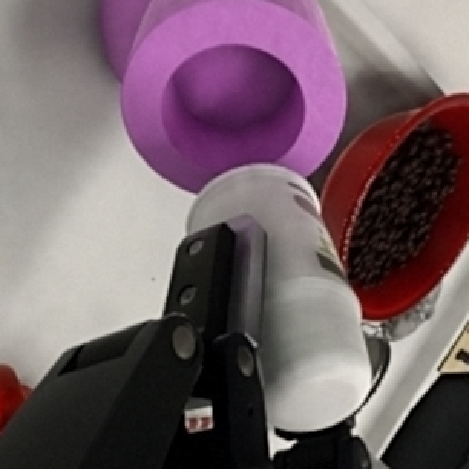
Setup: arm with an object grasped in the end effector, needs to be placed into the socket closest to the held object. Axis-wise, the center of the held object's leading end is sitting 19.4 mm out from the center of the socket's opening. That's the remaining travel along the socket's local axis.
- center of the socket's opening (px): (233, 115)
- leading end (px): (252, 223)
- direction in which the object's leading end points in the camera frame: [-0.18, -0.60, 0.78]
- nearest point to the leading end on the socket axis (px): (232, 149)
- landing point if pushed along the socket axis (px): (251, 187)

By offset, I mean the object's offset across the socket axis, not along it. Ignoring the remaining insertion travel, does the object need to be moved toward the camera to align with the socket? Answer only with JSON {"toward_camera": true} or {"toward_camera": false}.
{"toward_camera": true}

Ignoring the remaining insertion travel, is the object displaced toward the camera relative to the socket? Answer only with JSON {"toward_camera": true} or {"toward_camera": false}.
{"toward_camera": false}

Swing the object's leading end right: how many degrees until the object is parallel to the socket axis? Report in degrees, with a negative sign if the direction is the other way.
11

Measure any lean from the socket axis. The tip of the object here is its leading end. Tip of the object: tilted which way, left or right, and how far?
11° to the left

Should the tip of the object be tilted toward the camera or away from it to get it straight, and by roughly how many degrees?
Toward the camera, 7°

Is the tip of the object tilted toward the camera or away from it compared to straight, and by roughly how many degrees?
Away from the camera, 7°
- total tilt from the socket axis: 13 deg
